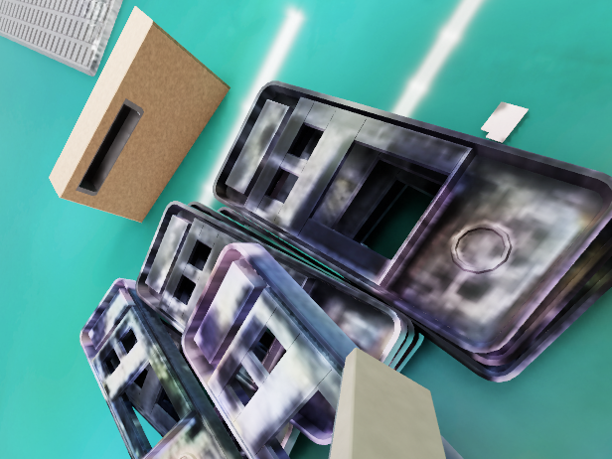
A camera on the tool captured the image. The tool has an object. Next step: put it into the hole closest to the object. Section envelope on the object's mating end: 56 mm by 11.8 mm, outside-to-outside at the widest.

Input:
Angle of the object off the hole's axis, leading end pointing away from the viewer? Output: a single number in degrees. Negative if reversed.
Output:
+2.8

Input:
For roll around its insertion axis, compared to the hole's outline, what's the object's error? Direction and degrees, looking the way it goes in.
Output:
Counterclockwise 16.3°

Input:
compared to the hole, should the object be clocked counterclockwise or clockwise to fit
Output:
clockwise

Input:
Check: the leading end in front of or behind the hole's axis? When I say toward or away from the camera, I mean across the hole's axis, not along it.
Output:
In front

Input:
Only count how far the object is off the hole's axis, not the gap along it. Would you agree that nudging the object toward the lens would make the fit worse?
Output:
Yes
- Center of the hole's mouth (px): [109, 151]
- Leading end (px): [212, 293]
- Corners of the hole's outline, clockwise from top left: [123, 103], [141, 114], [96, 192], [78, 186]
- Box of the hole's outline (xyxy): [78, 103, 141, 192]
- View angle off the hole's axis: 35.7°
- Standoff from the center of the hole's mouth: 136 mm
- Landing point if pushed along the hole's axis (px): [89, 122]
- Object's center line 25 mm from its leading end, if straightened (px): [248, 343]
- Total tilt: 3.0°
